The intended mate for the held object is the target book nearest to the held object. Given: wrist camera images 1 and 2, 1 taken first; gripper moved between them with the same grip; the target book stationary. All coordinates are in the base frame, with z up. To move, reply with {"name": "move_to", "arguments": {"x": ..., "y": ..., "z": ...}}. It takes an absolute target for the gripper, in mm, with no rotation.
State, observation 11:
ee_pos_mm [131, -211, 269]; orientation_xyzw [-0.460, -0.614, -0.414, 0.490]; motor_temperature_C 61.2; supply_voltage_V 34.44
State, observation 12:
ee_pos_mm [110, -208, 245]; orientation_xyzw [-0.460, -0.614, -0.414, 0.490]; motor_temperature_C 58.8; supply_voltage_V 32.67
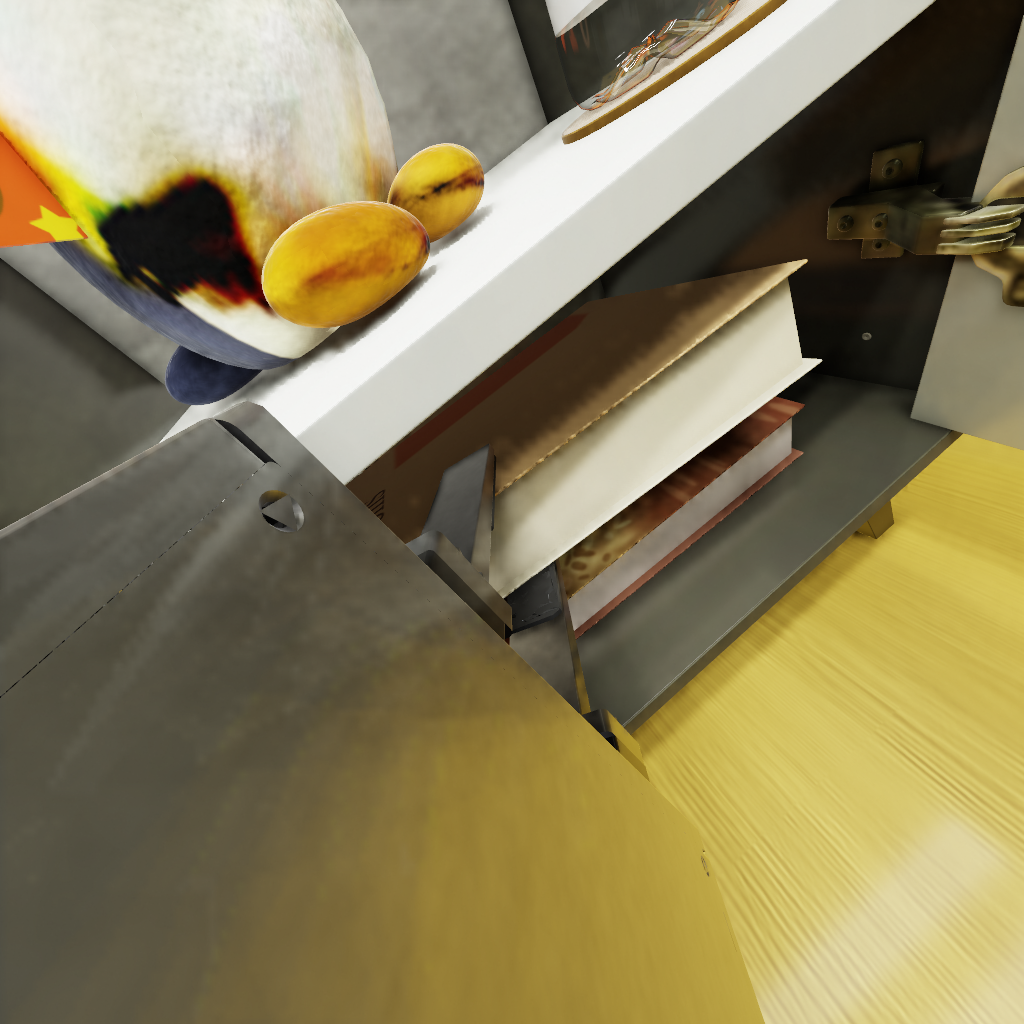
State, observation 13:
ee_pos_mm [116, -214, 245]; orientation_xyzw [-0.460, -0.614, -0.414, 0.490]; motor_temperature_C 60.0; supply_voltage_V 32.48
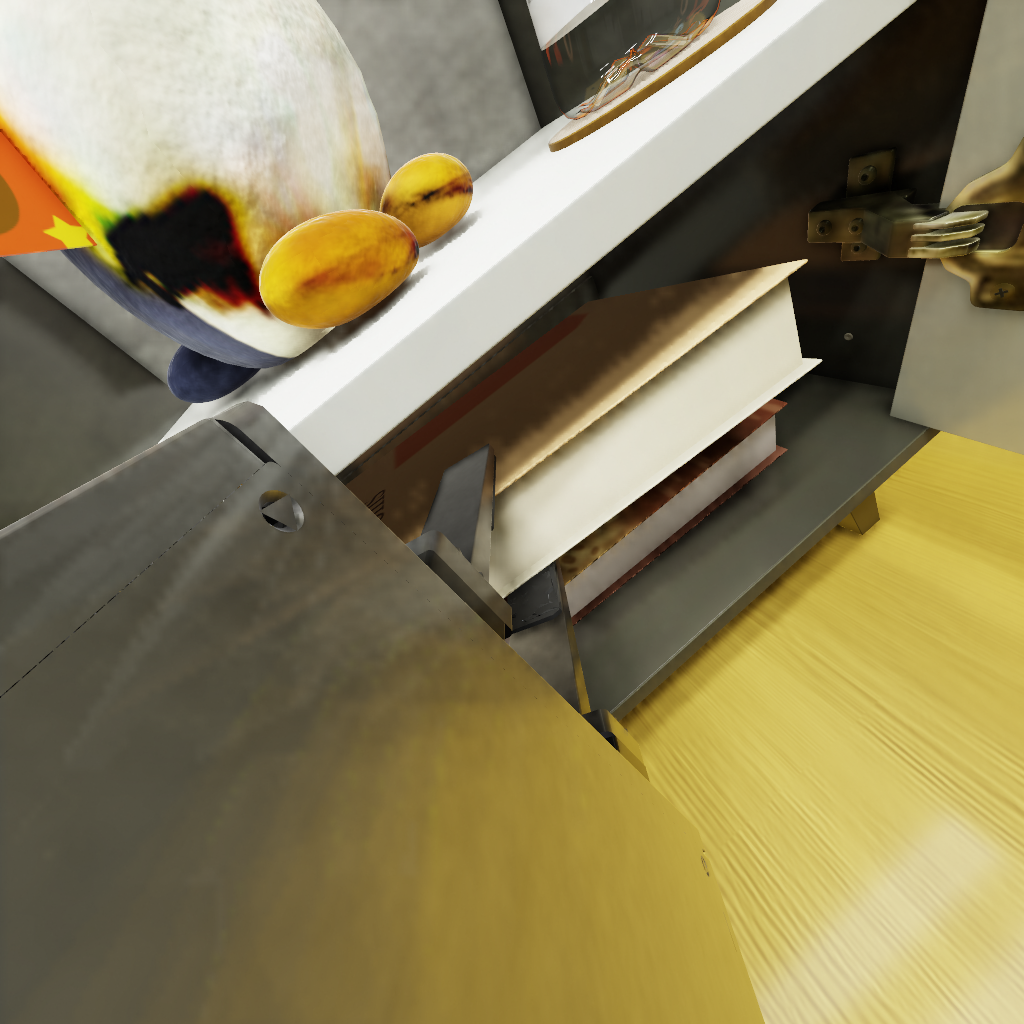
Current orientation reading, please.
[-0.460, -0.614, -0.414, 0.490]
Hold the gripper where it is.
{"name": "move_to", "arguments": {"x": 116, "y": -214, "z": 245}}
